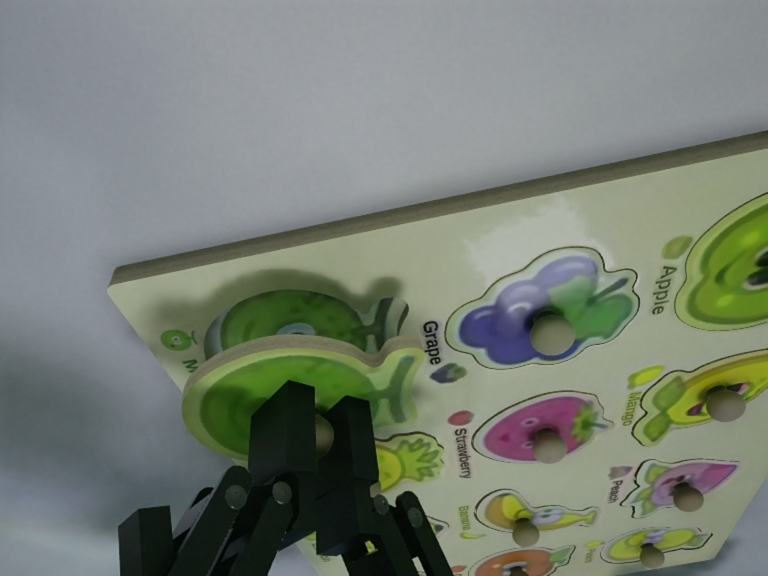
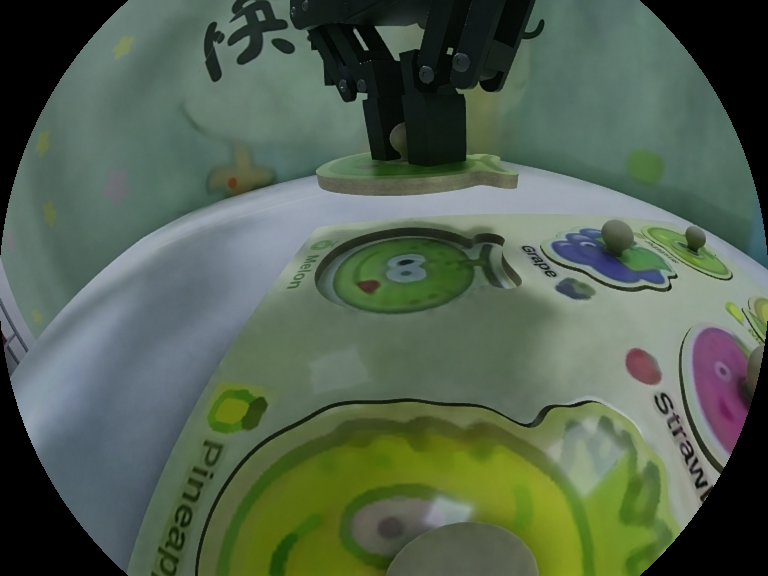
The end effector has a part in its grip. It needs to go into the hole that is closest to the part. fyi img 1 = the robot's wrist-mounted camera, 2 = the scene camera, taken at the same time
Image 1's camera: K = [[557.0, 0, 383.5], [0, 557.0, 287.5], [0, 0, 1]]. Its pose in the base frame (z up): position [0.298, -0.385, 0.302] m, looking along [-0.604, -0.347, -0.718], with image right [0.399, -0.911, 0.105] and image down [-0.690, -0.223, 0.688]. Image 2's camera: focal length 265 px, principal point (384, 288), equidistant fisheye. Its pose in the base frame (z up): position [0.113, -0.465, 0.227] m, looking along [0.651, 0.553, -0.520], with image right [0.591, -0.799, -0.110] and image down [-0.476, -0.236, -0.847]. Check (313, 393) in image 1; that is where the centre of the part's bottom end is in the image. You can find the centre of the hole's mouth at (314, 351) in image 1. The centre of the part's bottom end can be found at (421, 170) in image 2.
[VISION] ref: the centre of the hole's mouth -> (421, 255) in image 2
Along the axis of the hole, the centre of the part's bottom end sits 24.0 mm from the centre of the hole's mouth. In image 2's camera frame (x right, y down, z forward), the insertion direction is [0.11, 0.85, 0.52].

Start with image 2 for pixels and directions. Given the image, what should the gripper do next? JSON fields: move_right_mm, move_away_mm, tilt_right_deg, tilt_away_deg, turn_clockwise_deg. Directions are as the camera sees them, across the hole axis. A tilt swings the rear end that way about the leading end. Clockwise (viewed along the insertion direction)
{"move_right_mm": -1.7, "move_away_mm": -12.3, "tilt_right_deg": -3, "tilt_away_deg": 4, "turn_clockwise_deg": 0}
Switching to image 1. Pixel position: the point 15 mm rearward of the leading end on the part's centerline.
(318, 447)
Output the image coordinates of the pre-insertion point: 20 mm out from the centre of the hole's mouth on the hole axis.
(315, 407)
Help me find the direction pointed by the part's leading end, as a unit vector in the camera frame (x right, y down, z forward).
[-0.17, -0.73, 0.66]
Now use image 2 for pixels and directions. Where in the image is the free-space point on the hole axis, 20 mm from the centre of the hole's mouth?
(417, 190)
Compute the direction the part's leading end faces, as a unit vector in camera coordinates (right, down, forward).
[0.07, 0.80, 0.59]
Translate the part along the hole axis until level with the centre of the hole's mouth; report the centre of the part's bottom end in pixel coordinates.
(425, 240)
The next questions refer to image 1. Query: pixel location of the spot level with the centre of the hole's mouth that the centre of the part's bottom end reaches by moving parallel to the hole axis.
(312, 323)
